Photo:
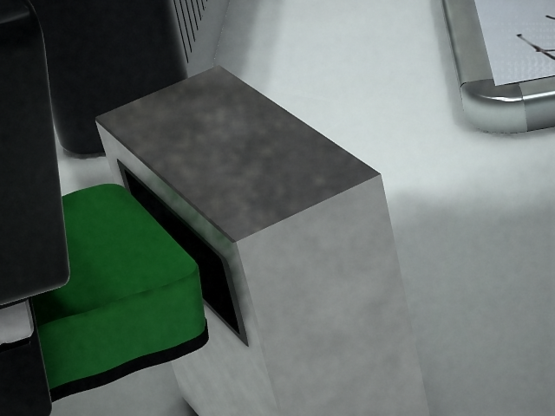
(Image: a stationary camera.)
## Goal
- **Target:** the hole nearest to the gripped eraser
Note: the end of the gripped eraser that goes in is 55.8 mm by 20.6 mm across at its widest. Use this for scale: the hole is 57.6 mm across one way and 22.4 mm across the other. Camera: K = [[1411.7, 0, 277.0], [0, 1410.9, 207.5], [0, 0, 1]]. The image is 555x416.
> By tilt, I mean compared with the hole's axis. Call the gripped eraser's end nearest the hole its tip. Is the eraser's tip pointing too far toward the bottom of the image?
Yes
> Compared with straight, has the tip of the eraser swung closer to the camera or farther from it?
farther
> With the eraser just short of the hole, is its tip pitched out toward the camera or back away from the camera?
Back away from the camera
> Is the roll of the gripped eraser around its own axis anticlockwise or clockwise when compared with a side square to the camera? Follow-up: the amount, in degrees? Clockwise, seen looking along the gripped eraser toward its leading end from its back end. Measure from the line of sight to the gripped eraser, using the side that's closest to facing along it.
31 degrees clockwise
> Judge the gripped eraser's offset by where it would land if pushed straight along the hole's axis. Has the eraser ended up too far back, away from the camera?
No
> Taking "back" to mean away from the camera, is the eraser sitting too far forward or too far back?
too far forward
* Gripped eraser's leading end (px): [166, 257]
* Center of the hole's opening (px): [180, 248]
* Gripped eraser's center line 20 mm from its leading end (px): [86, 284]
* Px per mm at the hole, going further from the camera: 1.0
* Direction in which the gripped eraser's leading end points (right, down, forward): [0.89, -0.29, 0.35]
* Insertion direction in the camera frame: [0.86, -0.40, 0.31]
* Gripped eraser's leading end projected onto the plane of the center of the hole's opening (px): [185, 248]
